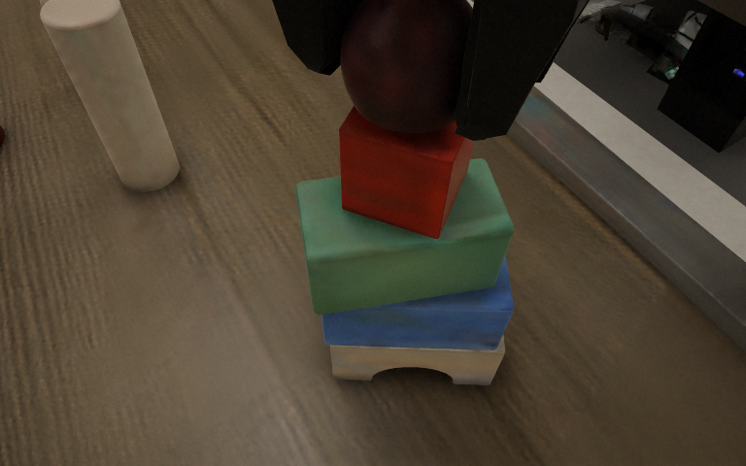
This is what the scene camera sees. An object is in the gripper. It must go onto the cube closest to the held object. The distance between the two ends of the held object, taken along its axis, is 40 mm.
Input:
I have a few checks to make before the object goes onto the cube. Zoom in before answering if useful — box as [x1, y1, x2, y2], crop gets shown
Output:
[210, 0, 530, 320]
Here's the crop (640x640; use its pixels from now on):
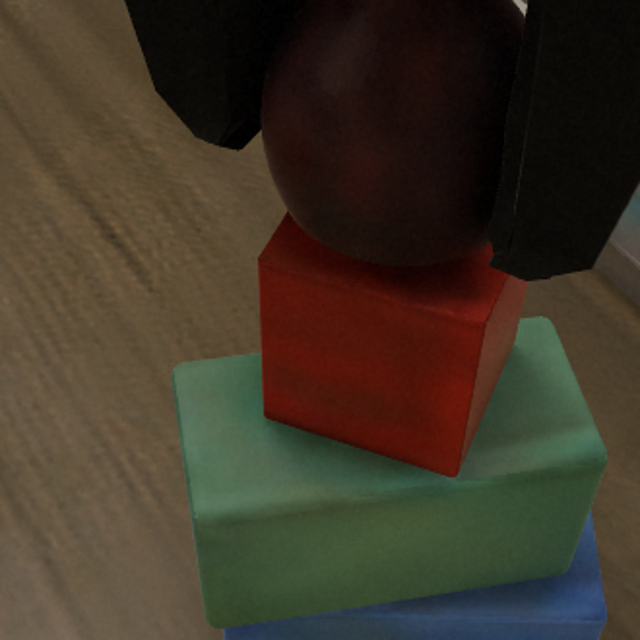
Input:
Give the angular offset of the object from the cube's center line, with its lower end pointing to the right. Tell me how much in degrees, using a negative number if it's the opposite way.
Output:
-1
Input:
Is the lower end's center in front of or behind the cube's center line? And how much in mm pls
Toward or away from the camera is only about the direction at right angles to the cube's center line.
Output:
in front, 1 mm
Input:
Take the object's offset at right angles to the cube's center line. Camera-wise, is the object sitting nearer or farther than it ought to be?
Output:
nearer
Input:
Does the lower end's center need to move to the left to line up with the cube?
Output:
no
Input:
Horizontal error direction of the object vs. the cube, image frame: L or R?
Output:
L
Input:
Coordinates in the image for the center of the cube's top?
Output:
(407, 219)
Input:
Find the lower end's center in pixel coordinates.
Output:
(399, 187)
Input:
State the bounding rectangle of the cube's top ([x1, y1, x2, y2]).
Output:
[253, 129, 550, 326]
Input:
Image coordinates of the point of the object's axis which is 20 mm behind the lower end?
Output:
(414, 29)
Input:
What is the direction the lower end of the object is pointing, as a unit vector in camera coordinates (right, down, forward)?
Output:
[-0.03, 0.62, 0.79]
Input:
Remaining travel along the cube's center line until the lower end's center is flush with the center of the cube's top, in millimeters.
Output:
5 mm
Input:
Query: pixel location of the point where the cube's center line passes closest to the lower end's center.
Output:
(411, 182)
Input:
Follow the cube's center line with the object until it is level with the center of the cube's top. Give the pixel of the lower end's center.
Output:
(395, 224)
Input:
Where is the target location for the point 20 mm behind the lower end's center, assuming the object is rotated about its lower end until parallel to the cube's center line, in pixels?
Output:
(413, 28)
